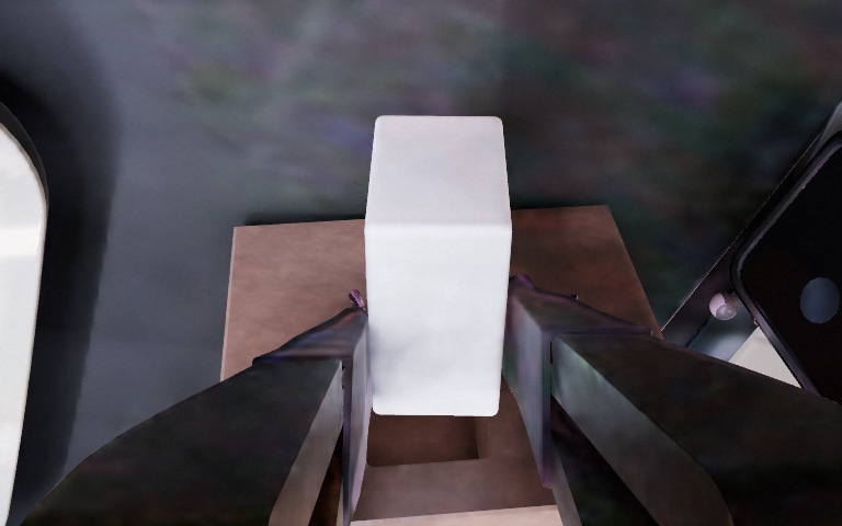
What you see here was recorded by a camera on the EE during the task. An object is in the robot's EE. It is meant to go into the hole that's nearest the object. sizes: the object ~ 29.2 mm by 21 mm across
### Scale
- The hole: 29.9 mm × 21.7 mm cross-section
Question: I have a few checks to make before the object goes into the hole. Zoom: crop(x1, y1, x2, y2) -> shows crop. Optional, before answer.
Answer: crop(210, 96, 640, 526)
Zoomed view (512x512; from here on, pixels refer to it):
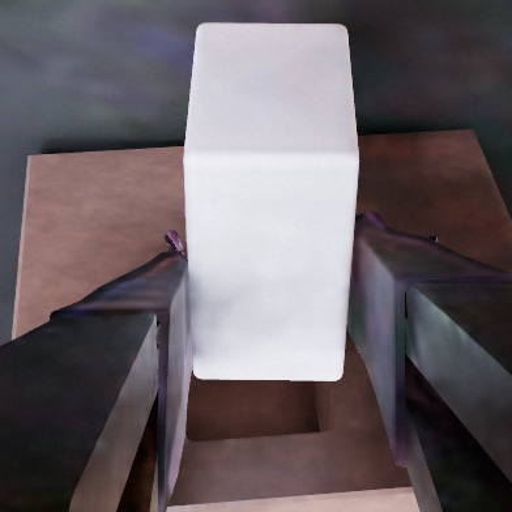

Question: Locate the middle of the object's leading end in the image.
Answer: [268, 303]

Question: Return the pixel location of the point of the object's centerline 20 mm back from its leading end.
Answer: [270, 191]

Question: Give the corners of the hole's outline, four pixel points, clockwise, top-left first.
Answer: [171, 288], [311, 279], [341, 430], [180, 443]

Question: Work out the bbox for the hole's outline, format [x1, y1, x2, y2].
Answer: [171, 279, 341, 443]

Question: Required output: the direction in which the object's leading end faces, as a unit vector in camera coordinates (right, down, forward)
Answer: [0.00, 0.77, 0.63]

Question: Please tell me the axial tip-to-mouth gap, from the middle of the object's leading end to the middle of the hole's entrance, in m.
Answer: 0.010

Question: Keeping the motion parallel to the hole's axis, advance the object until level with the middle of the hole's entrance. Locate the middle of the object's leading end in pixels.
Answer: [267, 353]

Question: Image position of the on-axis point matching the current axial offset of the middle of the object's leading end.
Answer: [250, 304]

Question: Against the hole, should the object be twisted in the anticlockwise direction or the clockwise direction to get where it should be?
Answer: anticlockwise

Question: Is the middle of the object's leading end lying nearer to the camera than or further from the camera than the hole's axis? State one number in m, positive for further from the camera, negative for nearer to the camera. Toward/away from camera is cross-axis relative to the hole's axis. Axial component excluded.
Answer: 0.000

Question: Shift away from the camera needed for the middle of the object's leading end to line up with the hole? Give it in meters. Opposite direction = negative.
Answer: 0.000

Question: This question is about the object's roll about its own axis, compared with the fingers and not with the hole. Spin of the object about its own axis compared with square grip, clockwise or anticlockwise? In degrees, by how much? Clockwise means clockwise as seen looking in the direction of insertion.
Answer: 4° clockwise

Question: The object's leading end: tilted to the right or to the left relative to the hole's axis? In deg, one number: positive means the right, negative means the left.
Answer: 0

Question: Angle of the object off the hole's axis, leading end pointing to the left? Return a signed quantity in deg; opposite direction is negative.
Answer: 0

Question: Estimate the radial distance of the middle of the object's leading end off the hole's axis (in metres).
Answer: 0.002
